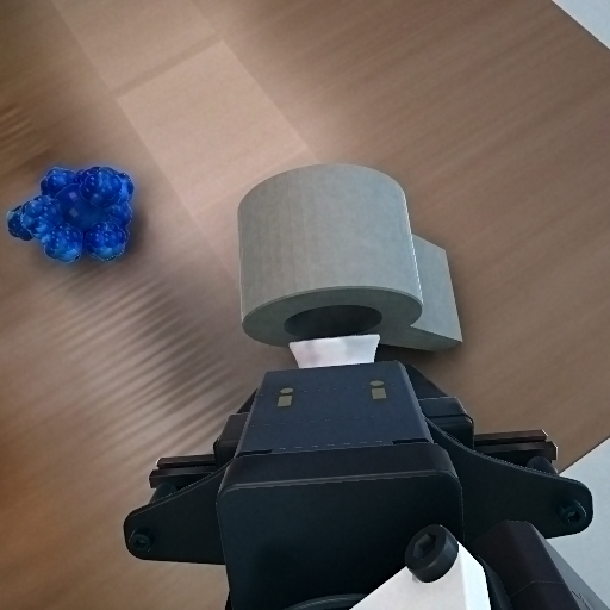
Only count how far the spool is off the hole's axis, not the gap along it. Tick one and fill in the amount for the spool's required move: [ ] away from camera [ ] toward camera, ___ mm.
Toward camera, 2.5 mm

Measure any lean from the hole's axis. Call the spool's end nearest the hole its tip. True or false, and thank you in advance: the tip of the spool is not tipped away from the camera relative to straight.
True

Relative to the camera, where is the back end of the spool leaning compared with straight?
Away from the camera
